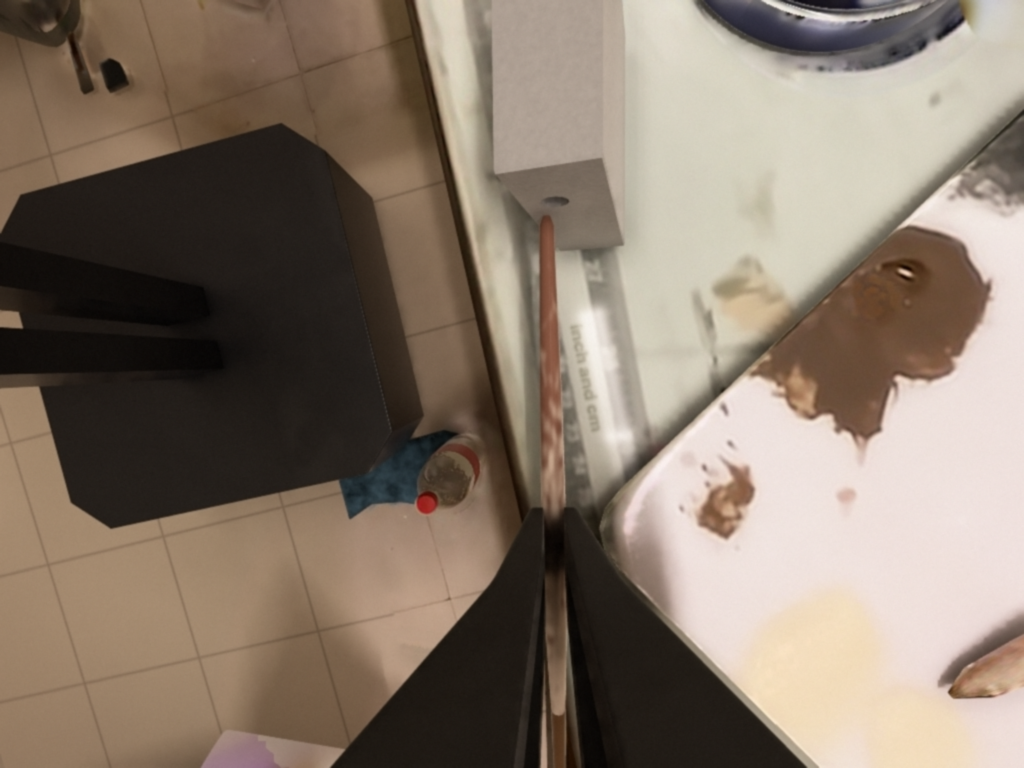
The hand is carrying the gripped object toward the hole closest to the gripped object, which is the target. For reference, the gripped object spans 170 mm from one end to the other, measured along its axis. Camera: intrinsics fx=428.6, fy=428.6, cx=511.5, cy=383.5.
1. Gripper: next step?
Swing the gripped object's rear end 8.0° toward the viewer, pivoting on its leading end. Shift the gripped object 2 mm to the right and 7 mm toward the viewer. Then slide it straight in.
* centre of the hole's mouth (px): (554, 202)
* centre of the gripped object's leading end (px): (546, 216)
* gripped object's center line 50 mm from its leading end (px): (551, 436)
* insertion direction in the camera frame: [-0.01, -1.00, -0.05]
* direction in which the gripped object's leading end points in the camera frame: [-0.04, -0.98, -0.19]
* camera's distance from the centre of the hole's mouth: 9.4 cm
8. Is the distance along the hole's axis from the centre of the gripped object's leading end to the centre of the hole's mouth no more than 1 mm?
yes
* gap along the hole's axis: 0 mm
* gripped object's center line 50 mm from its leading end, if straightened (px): (547, 443)
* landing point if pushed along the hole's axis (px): (546, 214)
